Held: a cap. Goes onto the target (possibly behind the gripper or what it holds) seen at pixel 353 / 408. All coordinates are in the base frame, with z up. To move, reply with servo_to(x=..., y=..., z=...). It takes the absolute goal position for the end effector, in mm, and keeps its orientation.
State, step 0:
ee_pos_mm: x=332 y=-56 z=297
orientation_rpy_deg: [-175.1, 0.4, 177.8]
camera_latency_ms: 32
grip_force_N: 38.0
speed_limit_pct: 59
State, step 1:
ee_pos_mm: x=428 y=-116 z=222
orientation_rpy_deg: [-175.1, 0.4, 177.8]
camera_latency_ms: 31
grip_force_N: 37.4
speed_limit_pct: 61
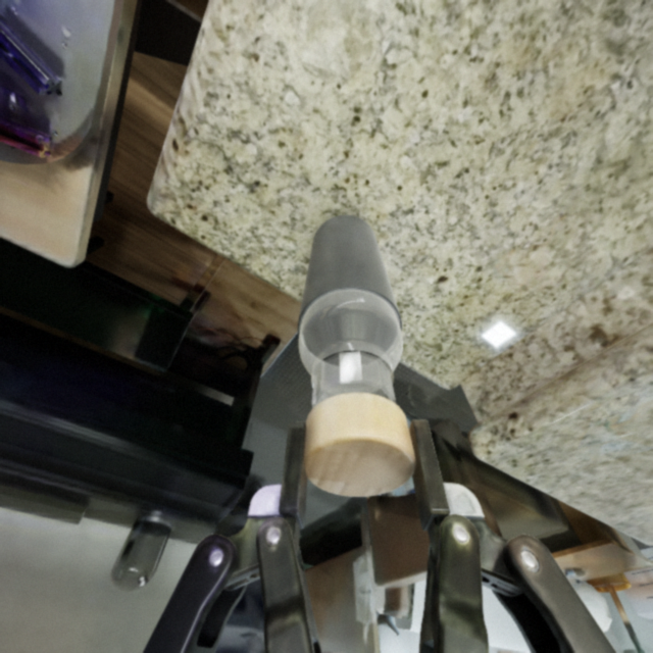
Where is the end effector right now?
x=428 y=-116 z=222

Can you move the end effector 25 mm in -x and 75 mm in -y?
servo_to(x=403, y=-191, z=222)

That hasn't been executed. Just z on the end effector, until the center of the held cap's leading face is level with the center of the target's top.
servo_to(x=428, y=-116, z=214)

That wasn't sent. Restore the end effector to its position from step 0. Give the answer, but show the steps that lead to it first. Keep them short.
Now at x=428 y=-116 z=222
Move by x=-96 y=60 z=75
x: 428 - 96 = 332
y: -116 + 60 = -56
z: 222 + 75 = 297
Answer: servo_to(x=332, y=-56, z=297)
